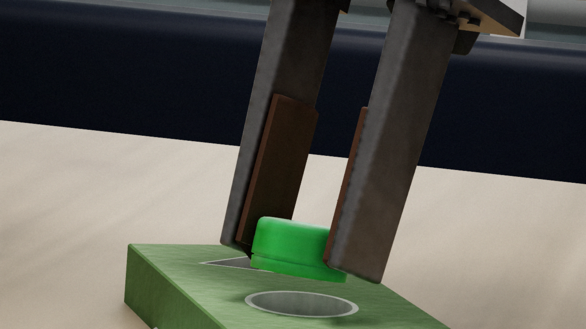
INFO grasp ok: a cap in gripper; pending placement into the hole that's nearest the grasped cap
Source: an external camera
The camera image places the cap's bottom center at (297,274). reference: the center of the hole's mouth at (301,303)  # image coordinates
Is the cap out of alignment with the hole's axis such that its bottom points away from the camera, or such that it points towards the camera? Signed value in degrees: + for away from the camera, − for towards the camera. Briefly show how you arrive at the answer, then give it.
If it were straight, the cap would be seen about 78° from end-on
It's seen about 87° from end-on
Its back end leans 87 - 78 = 9° away from the camera, so its bottom points towards the camera
Answer: -9
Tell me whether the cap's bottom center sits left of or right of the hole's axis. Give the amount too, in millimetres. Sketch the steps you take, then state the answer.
Bottom at (297,274), hole at (301,303)
Gap along the axis ≈ 9.8 mm
Pushed straight in, it lands at (295,305)
Its miss has a component of 6.1 px left
Scale that way ≈ 3.32 px/mm
Offset = 6.1 / 3.32 = 1.8 mm
Answer: Left, 1.8 mm
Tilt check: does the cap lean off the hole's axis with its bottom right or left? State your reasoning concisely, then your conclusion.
Bottom at (297,274)
10 mm back along its center line: (303,241)
If it were straight, that would be at (300,241)
The difference has a component of 3.1 px right
At about 3.34 px/mm, that's 3.1 / 3.34 = 0.9 mm
Its back end leans asin(0.9 / 10) = 5° that way, so its bottom points left
Answer: Left
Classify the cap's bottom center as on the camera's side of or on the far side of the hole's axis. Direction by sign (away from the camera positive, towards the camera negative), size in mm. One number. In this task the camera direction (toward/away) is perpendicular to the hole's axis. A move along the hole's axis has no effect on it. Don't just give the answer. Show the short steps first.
Bottom at (297,274), hole at (301,303)
Gap along the axis ≈ 9.8 mm
Pushed straight in, it lands at (295,305)
Its miss has a component of 2.6 px towards the camera
Scale that way ≈ 0.73 px/mm
Offset = 2.6 / 0.73 = 3.6 mm
Answer: -3.6
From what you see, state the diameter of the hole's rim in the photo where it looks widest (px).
102 px
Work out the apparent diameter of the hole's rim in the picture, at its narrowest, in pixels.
22 px
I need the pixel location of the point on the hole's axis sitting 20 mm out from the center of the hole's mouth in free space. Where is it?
(306,239)
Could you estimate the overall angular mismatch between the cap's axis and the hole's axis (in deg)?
11°
